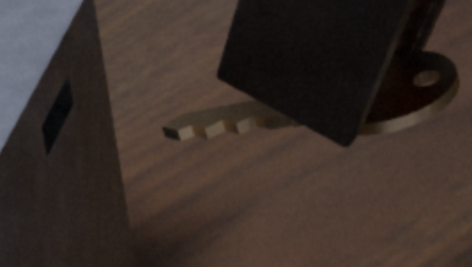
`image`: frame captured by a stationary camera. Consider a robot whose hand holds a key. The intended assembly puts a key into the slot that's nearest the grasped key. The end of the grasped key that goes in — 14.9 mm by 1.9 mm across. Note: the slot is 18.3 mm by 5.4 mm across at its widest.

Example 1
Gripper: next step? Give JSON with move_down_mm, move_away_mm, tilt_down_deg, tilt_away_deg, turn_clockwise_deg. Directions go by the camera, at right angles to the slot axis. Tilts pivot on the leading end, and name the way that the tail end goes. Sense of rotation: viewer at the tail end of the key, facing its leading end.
{"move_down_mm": -3.0, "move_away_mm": 4.6, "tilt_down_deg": 8, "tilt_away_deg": 5, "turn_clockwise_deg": 1}
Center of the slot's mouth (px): (58, 114)
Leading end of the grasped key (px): (163, 130)
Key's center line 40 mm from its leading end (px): (420, 85)
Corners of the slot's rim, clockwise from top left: (68, 74), (73, 103), (47, 157), (41, 126)
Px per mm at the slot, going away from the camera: 1.7

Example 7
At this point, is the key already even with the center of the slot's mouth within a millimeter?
No
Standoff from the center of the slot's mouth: 18.2 mm
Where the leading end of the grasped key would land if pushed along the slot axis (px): (50, 134)
